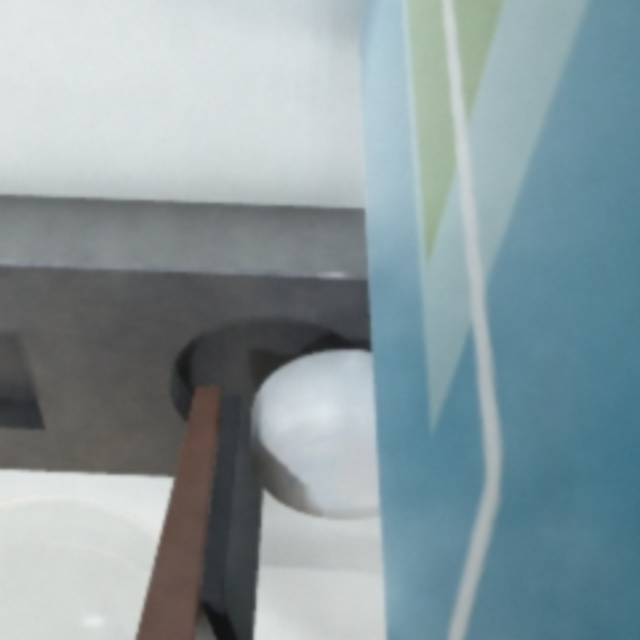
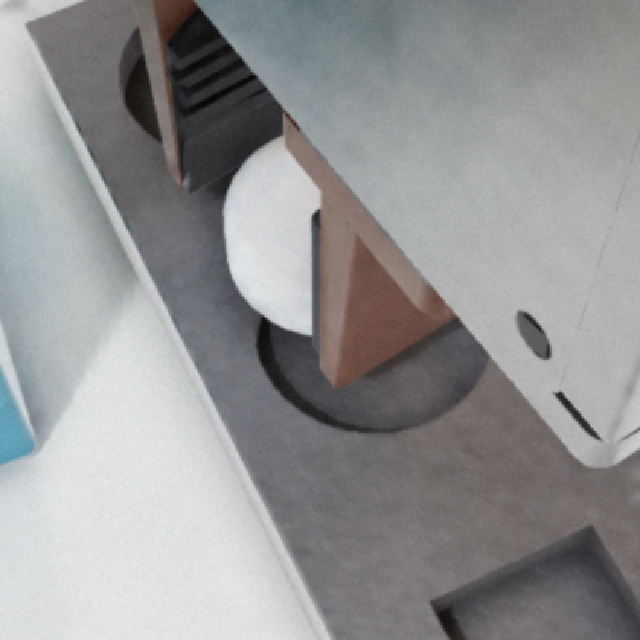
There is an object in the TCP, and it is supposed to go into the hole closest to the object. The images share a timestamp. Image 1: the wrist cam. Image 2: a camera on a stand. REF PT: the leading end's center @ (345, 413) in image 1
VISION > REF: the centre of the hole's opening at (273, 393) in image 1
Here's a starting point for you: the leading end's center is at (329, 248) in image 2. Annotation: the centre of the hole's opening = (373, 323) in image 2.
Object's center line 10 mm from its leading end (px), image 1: (345, 460)
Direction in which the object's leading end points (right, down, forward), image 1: [0.05, -0.74, 0.67]
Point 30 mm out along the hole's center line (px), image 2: (375, 219)
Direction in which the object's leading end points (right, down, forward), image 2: [0.06, 0.48, 0.88]
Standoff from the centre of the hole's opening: 5 mm
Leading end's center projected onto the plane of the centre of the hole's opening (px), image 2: (330, 264)
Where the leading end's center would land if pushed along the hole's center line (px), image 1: (344, 391)

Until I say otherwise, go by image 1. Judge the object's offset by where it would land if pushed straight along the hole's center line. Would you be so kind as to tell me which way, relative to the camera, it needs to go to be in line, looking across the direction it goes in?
Away from the camera

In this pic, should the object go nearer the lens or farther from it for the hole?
Farther

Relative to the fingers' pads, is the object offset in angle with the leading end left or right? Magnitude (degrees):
0°
